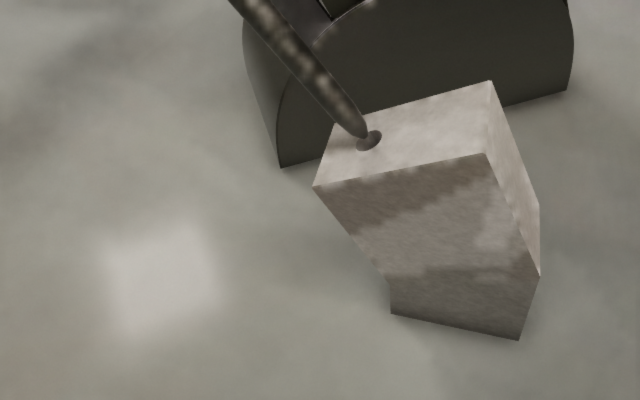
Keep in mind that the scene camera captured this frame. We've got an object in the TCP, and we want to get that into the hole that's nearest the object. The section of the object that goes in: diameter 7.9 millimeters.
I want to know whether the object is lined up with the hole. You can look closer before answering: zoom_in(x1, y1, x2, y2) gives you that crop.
zoom_in(290, 50, 410, 170)
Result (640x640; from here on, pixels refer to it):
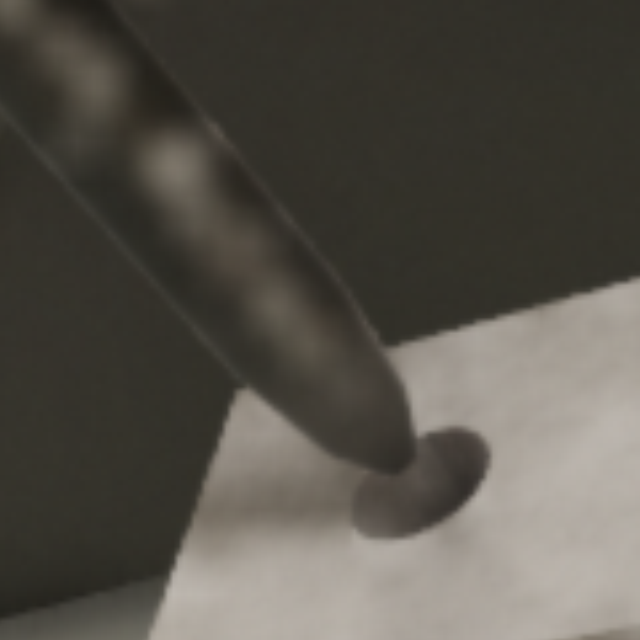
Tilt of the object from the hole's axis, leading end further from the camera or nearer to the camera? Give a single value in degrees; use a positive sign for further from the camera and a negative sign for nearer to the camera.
-6
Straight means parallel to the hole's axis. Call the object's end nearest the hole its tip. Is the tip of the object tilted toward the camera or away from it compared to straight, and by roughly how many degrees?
Toward the camera, 6°
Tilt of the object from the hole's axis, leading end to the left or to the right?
Right
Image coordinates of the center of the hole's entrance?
[419, 483]
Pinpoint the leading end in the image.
[405, 466]
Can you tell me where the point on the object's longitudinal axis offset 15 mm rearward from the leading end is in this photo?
[243, 275]
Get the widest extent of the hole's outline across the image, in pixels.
156
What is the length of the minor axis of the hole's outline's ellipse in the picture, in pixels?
86
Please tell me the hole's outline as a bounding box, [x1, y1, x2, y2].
[350, 428, 489, 541]
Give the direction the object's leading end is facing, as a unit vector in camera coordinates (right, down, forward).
[0.62, 0.61, 0.48]
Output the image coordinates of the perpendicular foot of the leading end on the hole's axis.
[408, 466]
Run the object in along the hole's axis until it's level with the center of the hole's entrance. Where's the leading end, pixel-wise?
[416, 484]
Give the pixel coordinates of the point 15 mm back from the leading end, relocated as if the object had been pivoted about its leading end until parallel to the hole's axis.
[276, 266]
